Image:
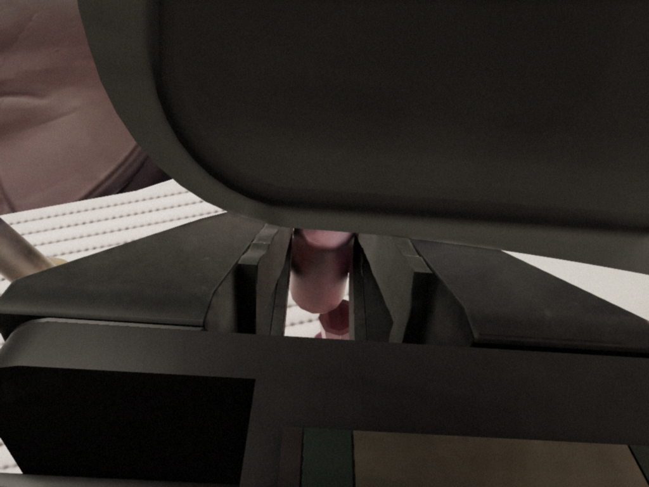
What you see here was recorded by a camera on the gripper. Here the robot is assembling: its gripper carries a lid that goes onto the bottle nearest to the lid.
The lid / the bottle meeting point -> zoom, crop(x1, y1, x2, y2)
crop(230, 190, 400, 360)
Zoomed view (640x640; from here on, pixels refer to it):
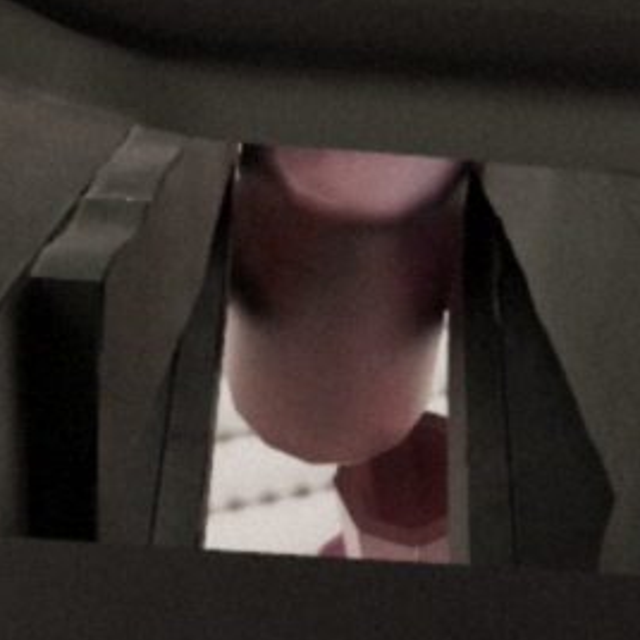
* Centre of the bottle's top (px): (410, 475)
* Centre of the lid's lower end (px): (328, 371)
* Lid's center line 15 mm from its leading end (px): (341, 271)
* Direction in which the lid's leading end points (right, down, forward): [-0.07, 0.54, 0.84]
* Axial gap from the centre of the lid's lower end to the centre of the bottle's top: 9.7 mm
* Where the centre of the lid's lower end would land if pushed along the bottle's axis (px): (338, 429)
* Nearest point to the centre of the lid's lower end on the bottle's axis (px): (404, 418)
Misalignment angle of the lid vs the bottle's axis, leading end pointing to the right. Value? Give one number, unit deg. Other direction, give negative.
-8
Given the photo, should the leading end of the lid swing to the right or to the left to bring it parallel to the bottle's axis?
Right
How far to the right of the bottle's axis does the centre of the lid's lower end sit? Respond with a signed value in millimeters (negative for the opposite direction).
-5.1
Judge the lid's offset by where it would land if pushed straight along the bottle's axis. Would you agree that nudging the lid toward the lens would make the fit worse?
No
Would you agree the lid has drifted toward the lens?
No
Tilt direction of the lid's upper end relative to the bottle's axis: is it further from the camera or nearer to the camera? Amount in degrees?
2 deg nearer
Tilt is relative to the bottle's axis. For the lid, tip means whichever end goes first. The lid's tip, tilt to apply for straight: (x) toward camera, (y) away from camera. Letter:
x
